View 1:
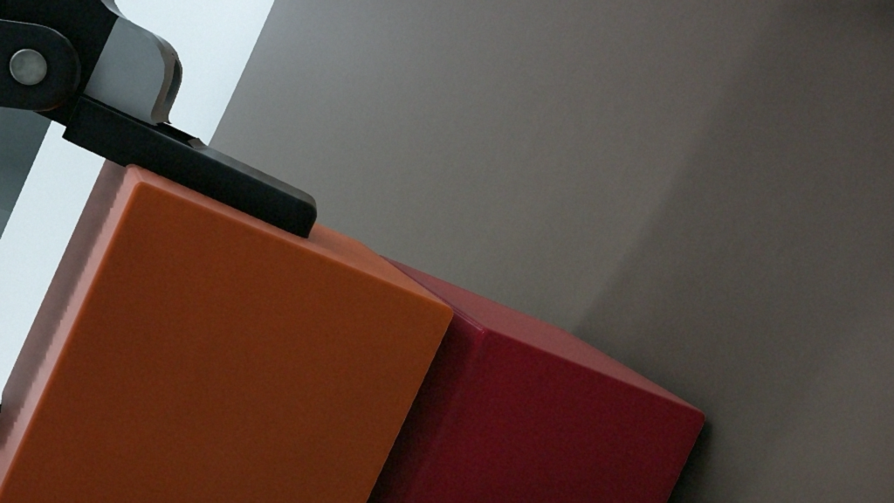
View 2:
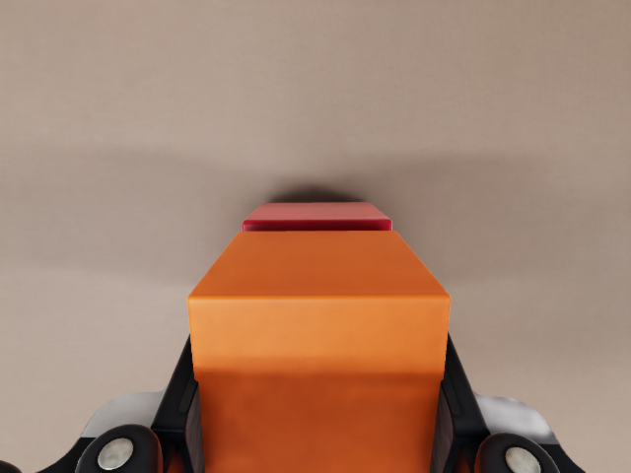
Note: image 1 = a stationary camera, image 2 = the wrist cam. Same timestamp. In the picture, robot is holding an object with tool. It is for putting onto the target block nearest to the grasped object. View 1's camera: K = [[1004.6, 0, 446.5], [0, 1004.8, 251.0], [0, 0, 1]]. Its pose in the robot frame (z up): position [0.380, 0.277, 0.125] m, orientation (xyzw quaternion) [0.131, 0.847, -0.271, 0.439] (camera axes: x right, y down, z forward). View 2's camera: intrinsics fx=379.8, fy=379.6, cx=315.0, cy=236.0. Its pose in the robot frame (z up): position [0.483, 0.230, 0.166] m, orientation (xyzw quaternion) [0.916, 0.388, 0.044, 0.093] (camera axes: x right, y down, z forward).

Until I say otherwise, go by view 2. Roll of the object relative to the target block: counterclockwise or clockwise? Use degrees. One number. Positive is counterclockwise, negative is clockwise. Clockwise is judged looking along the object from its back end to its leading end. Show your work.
Across its leading end, its midline runs from [241, 303] to [393, 303]
Matched to the target block, that would run from [241, 304] to [393, 303]
So it's rolled about 0°
So: 0

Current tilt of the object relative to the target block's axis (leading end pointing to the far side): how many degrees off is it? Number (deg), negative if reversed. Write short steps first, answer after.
If it were straight, the object would be seen about 22° from end-on
It's seen about 25° from end-on
Its back end leans 25 - 22 = 3° to the far side, so its leading end points to the near side
So: -3

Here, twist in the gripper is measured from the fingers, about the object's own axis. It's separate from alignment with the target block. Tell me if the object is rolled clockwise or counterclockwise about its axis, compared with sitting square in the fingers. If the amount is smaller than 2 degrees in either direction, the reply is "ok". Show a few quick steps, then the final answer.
Across its leading end, its midline runs from [241, 303] to [393, 303]
Square in the fingers, that would run from [241, 302] to [393, 305]
So it's rolled about 1° counterclockwise
So: ok

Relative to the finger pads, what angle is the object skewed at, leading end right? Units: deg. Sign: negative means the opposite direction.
-1

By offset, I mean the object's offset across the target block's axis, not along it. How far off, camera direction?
3.0 mm too far from the camera.

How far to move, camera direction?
3.0 mm toward the camera.

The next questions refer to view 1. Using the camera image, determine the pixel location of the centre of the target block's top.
[363, 413]

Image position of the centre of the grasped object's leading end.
[344, 402]

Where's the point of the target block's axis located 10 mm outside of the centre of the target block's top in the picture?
[311, 397]

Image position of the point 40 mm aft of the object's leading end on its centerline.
[117, 324]

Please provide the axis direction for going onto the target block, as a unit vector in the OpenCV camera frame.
[0.81, 0.34, 0.47]

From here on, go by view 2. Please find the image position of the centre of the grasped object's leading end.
[317, 303]

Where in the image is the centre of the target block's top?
[317, 292]

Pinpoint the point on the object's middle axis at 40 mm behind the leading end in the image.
[318, 380]

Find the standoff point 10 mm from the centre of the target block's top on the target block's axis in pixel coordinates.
[318, 303]

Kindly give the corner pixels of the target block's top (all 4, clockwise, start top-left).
[240, 220], [393, 218], [388, 358], [247, 359]

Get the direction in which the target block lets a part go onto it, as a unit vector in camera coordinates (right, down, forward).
[-0.01, -0.20, 0.98]

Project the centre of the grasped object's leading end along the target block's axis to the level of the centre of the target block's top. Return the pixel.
[317, 300]

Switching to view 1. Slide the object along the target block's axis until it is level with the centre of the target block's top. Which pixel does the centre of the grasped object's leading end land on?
[357, 406]
